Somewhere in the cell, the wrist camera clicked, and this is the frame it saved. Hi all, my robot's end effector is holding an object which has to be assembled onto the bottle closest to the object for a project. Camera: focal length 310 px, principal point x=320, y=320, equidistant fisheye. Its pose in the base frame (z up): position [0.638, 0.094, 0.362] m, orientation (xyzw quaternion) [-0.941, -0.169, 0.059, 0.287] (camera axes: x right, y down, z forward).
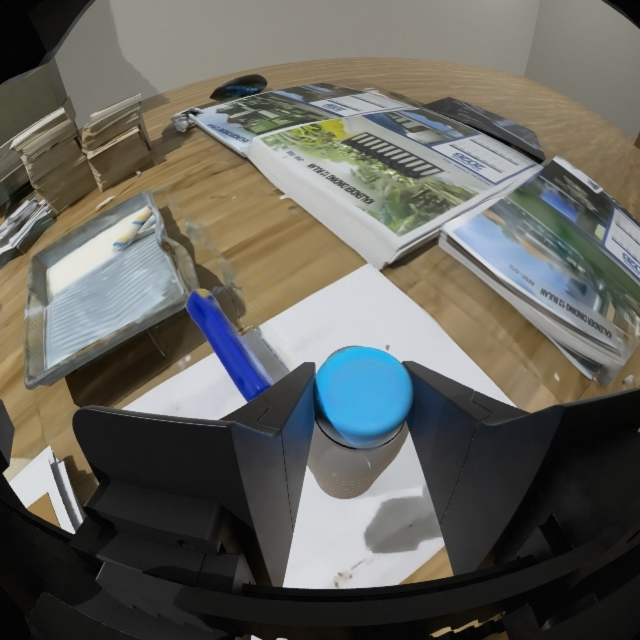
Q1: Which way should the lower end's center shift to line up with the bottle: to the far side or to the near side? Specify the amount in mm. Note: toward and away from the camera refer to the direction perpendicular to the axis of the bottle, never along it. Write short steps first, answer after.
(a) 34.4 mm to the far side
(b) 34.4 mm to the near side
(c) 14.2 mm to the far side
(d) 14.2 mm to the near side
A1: Lower end at x=359, y=408, bottle at x=355, y=375
Gap along the axis ≈ 4.7 mm
Pushed straight on, it lands at x=358, y=412
Its miss has a component of 36.0 px to the near side
Scale that way ≈ 2.54 px/mm
Offset = 36.0 / 2.54 = 14.2 mm
=> c
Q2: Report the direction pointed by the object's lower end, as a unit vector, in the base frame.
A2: [0.03, -0.12, -0.99]
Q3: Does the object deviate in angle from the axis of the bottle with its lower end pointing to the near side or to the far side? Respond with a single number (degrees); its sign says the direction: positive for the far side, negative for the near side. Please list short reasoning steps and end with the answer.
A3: Lower end at x=359, y=408
10 mm back along its center line: x=362, y=395
If it were straight, that would be at x=362, y=399
The difference has a component of 3.6 px to the far side
At about 2.97 px/mm, that's 3.6 / 2.97 = 1.2 mm
Its top leans asin(1.2 / 10) = 7° that way, so its lower end points to the near side
=> -7
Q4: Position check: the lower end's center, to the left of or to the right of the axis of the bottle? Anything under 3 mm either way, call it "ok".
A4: Right
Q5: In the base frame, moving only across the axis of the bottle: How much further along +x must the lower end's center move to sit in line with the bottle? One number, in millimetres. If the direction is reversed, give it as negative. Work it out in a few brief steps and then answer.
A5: Move right ≈ -4.3 mm, along [1.00, 0.07, 0.00]
Move to the far side ≈ 14.1 mm, along [-0.07, 1.00, 0.00]
x: -4.3 × 1.0 + 14.1 × -0.07 = -5.3 mm
=> -5.3
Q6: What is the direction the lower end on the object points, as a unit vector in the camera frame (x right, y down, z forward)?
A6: [0.00, 0.66, 0.75]
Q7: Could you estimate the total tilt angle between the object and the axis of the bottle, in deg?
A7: 7°
